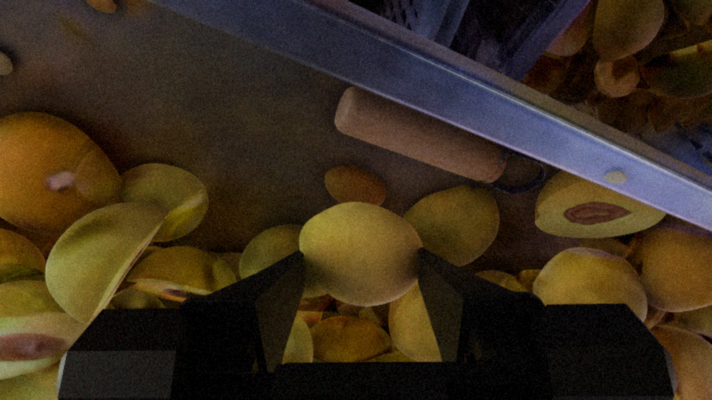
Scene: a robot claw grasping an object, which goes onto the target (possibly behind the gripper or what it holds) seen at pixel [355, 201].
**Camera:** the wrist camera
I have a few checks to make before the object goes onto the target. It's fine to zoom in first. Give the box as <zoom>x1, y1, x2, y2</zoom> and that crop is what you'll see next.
<zoom>260, 120, 470, 330</zoom>
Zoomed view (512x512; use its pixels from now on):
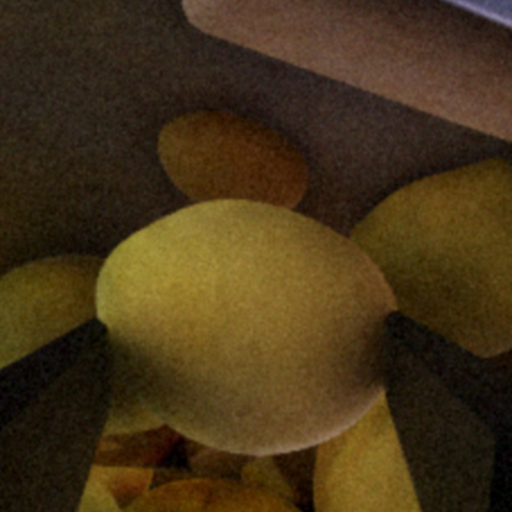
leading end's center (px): (249, 317)
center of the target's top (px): (233, 197)
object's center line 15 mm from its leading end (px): (250, 365)
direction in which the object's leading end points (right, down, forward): [-0.01, -0.57, 0.82]
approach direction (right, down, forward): [-0.02, -0.71, 0.71]
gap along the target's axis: 32 mm
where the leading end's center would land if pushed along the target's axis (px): (244, 213)
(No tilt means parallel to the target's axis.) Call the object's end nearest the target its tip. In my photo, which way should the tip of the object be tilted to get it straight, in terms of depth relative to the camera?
Toward the camera
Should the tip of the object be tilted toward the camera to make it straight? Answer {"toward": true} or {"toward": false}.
{"toward": true}
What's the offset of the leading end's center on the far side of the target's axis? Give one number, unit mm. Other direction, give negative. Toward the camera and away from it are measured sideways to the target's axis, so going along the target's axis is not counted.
+6
